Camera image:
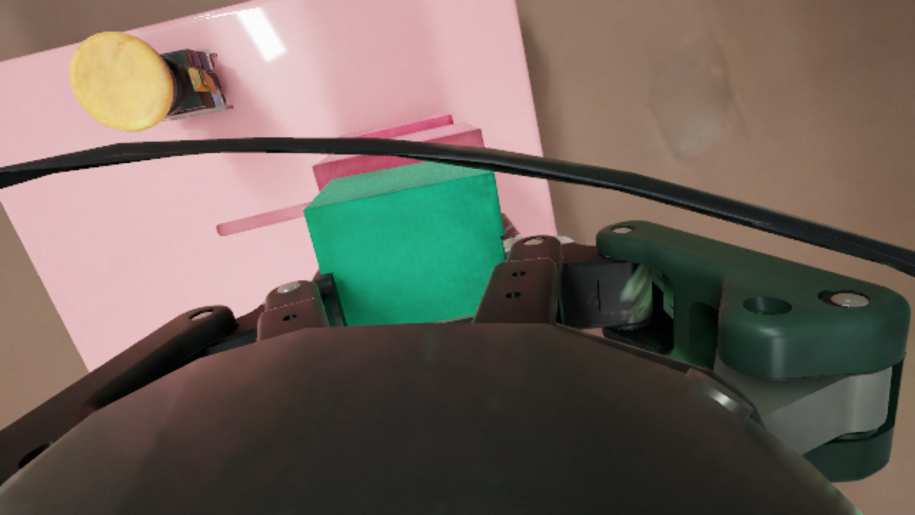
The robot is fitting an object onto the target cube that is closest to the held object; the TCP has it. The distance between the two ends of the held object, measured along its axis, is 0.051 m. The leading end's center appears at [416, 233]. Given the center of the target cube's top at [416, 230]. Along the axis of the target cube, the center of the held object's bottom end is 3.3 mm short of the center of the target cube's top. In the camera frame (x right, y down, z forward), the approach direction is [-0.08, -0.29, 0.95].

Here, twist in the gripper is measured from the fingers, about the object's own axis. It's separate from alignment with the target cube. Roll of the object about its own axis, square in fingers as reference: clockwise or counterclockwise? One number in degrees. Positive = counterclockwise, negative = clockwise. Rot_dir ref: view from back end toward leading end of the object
-1
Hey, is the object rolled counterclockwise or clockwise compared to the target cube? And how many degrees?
2° clockwise
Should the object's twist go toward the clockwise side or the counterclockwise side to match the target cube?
counterclockwise
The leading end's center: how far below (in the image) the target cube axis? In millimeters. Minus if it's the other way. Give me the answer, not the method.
0.1
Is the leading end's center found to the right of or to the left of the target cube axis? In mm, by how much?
0.0 mm
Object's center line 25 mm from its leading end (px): [417, 253]
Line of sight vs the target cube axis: 14°
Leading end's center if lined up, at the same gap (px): [416, 232]
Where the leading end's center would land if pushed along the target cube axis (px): [416, 230]
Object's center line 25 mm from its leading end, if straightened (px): [416, 253]
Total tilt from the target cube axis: 1°
